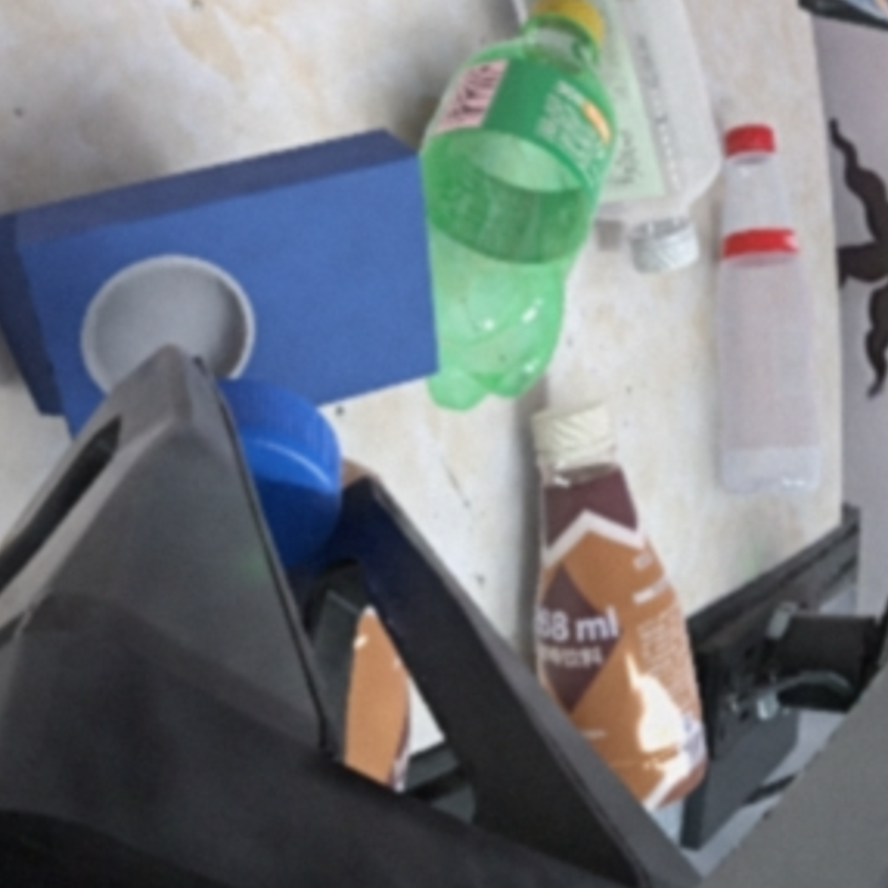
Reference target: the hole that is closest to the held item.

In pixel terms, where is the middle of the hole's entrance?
(168, 337)

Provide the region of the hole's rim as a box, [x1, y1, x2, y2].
[88, 262, 246, 407]

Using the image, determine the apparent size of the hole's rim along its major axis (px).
160

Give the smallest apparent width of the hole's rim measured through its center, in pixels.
142

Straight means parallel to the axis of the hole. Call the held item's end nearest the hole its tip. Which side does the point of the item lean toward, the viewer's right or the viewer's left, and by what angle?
The viewer's right, 17°

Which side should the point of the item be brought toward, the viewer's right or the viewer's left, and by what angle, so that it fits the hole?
The viewer's left, 17°

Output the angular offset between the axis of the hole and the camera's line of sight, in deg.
27

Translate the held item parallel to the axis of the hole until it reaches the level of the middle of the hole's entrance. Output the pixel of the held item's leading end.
(184, 320)

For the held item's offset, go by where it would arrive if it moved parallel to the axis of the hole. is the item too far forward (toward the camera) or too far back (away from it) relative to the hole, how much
too far forward, 2.4 mm

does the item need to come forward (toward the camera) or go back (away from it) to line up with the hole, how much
back, 2.4 mm

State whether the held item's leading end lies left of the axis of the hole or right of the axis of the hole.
Right

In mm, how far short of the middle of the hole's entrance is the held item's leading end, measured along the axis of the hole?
48.0 mm

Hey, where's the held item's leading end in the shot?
(238, 459)
